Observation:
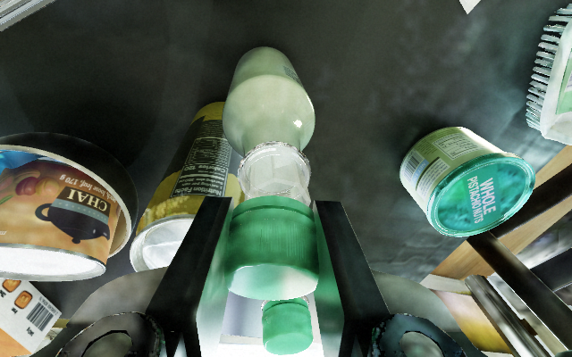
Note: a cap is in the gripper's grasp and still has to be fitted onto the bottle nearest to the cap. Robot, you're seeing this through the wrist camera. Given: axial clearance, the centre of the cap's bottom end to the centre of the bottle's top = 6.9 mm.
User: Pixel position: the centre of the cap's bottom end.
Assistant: [273, 222]
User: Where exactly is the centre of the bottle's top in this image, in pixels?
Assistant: [277, 205]
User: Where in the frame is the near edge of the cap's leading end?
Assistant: [269, 194]
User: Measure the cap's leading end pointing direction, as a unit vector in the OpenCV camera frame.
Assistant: [0.00, -0.73, 0.68]
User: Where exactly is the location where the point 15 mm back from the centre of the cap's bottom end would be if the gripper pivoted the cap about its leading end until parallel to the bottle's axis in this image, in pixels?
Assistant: [276, 264]
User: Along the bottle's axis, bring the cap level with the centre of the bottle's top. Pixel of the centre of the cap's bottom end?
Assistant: [272, 206]
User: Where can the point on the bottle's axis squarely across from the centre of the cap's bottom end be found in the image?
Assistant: [279, 220]
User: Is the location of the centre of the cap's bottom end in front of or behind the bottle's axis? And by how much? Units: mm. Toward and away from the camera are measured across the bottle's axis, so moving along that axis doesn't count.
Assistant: behind, 0.3 mm
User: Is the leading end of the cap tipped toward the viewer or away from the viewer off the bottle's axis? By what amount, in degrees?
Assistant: toward, 13 degrees
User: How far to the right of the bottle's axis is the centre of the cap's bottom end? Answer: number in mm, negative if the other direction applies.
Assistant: -1.7
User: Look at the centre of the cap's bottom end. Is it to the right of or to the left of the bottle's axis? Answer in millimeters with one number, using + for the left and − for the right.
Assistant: +1.7
